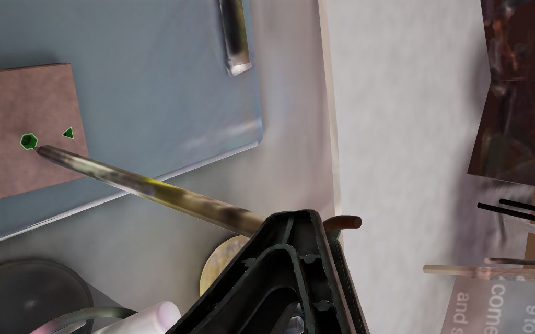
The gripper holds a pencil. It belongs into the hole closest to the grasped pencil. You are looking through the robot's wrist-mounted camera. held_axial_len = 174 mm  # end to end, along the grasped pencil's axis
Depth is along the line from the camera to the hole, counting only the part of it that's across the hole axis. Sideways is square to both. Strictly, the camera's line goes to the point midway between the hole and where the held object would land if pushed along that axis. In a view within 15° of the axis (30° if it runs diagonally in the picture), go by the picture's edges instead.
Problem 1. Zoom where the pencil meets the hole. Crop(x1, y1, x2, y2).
crop(0, 90, 100, 190)
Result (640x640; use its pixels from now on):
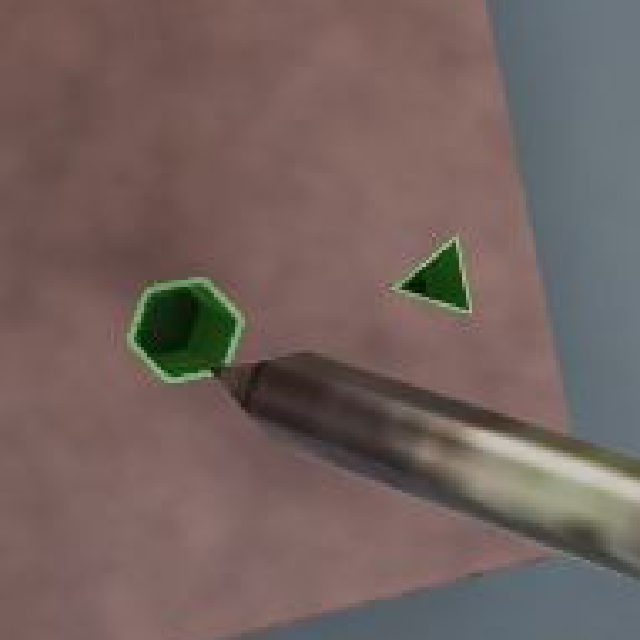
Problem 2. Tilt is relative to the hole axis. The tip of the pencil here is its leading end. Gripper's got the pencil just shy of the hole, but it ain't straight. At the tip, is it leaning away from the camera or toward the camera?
Toward
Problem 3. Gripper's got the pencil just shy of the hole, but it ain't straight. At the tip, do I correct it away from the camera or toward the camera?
Away
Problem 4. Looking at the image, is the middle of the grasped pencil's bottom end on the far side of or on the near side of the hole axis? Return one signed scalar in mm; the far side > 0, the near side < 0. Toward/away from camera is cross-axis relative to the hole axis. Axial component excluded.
1.8
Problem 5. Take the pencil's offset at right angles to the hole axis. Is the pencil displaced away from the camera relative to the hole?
Yes
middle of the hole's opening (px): [186, 330]
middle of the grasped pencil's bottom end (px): [213, 369]
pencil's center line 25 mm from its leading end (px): [352, 419]
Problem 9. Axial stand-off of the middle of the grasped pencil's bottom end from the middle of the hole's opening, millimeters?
Hard to tell when looking along the axis: roughly 0 to 25 mm. A look from the side would help.
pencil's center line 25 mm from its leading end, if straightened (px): [304, 416]
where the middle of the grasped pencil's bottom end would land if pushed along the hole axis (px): [195, 360]
